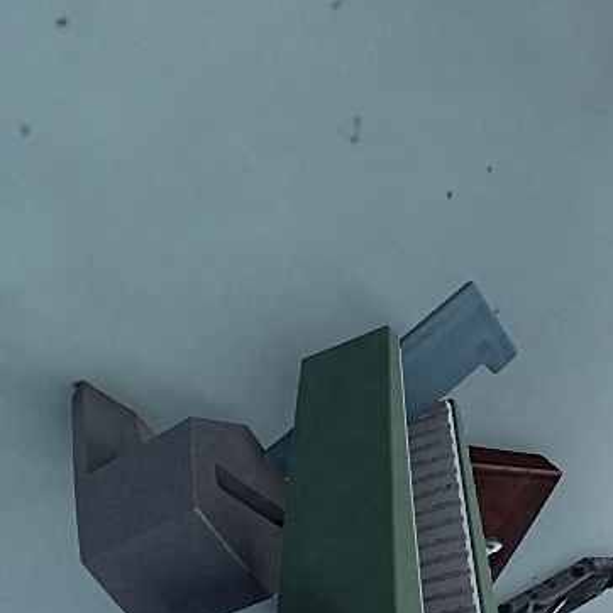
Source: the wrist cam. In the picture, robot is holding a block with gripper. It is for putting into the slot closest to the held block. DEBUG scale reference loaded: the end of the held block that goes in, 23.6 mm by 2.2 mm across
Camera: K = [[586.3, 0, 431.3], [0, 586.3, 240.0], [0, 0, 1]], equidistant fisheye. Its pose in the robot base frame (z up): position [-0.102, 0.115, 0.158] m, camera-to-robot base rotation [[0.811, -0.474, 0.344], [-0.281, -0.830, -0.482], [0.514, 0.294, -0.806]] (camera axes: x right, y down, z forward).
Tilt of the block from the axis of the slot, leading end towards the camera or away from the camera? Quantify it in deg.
7° towards
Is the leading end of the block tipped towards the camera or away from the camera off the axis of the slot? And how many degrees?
7° towards
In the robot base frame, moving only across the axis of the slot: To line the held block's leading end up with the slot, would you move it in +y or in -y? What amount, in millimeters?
11.8 mm +y
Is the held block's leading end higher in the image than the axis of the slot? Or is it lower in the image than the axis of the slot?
Higher
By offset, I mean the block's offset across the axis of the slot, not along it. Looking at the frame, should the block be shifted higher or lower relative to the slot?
Lower
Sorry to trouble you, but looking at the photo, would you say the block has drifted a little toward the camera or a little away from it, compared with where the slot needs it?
away
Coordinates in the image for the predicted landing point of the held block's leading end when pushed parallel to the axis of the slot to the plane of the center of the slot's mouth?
(284, 481)
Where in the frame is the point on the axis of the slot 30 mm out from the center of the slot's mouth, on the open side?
(373, 441)
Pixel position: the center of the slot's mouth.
(257, 502)
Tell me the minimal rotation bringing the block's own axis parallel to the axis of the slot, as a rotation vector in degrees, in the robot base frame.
[2, -11, -1]
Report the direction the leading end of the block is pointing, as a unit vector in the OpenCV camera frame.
[-0.78, 0.61, -0.16]
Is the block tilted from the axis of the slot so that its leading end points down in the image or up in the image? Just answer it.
Down
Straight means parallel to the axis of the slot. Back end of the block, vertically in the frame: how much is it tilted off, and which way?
9°, up
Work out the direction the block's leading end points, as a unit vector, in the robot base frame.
[-0.97, -0.21, -0.09]
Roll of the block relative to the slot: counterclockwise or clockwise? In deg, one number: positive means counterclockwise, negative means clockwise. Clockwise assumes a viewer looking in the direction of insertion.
-3
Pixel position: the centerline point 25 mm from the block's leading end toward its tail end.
(368, 419)
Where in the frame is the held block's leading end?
(289, 479)
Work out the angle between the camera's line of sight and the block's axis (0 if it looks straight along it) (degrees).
74
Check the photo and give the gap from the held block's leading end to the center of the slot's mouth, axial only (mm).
1.3
